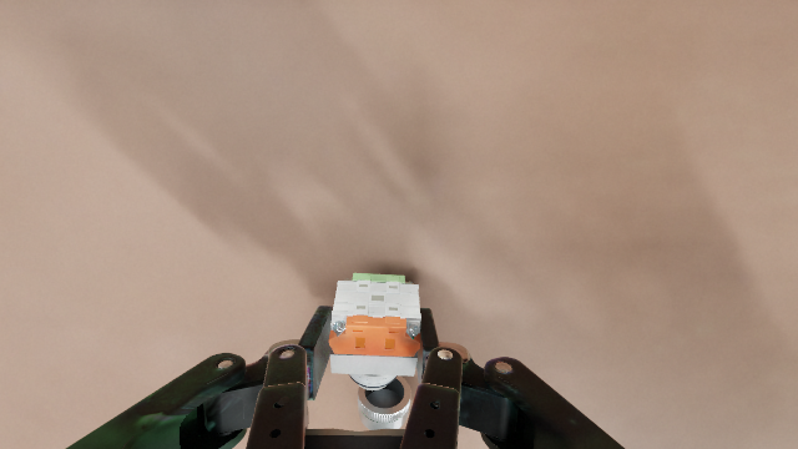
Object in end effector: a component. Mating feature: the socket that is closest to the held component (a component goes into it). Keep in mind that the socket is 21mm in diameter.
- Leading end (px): [373, 370]
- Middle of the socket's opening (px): [384, 390]
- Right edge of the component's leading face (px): [393, 371]
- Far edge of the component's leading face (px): [374, 352]
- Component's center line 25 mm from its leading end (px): [374, 341]
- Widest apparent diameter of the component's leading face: 41 px
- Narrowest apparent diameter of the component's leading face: 39 px
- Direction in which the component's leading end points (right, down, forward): [-0.08, 0.81, 0.59]
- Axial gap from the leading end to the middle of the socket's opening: 15.9 mm
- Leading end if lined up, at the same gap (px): [386, 367]
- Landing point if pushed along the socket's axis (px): [372, 393]

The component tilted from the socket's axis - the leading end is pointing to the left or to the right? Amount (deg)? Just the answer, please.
1 deg left

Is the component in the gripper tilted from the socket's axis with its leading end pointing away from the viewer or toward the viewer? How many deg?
15 deg away

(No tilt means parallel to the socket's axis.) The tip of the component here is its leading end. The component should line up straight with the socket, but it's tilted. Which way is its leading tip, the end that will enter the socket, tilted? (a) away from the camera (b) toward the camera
a

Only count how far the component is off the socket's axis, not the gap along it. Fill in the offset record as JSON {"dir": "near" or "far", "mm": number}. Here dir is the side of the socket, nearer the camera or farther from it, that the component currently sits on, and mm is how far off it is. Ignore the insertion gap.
{"dir": "near", "mm": 2.2}

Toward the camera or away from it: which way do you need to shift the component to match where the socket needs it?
Away
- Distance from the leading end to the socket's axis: 6.9 mm
